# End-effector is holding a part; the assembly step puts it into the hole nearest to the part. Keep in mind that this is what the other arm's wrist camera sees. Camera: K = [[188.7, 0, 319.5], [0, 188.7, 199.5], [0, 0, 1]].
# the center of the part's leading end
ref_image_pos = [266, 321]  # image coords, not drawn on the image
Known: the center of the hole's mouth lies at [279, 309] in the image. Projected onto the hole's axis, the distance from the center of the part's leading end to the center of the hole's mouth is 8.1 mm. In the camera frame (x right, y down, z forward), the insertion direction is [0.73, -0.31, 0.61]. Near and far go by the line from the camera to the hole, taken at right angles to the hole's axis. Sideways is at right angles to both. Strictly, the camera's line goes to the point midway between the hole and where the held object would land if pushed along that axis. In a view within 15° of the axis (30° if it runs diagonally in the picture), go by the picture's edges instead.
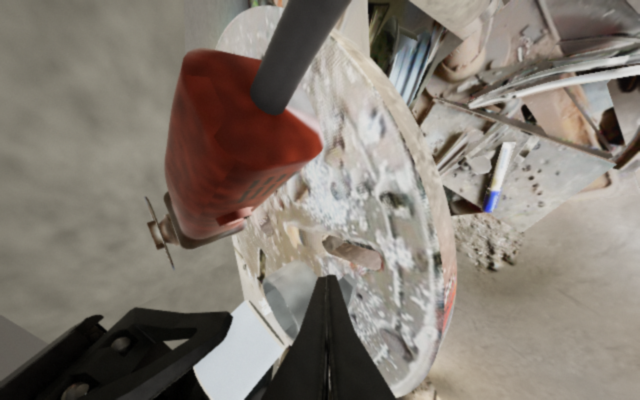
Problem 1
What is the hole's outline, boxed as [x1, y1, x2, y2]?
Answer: [264, 281, 297, 338]
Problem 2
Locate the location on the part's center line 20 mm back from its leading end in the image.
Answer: [235, 354]
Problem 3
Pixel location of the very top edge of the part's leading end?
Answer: [247, 298]
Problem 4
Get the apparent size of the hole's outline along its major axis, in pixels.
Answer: 64
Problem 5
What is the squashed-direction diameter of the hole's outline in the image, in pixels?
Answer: 15
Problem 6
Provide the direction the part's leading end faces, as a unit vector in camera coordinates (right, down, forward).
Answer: [0.67, -0.55, 0.50]
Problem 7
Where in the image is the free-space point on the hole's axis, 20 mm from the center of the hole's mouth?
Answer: [246, 334]
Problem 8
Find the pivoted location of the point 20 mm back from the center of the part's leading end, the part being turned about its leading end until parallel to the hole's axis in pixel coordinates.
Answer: [231, 349]
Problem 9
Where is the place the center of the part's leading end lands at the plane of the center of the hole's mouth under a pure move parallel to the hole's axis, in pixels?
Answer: [278, 312]
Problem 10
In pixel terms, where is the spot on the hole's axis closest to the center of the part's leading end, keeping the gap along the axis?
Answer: [266, 319]
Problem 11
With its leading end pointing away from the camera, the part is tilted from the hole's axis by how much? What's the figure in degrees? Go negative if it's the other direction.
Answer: -11
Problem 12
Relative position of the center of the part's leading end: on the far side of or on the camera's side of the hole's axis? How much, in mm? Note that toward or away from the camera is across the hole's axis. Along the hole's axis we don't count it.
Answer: Can't tell exactly from this view: probably between 1.0 mm to the far side and 11.0 mm to the far side. I'd look again from closer, or from another side.
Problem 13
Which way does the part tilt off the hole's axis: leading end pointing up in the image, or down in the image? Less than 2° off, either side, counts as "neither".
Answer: Up
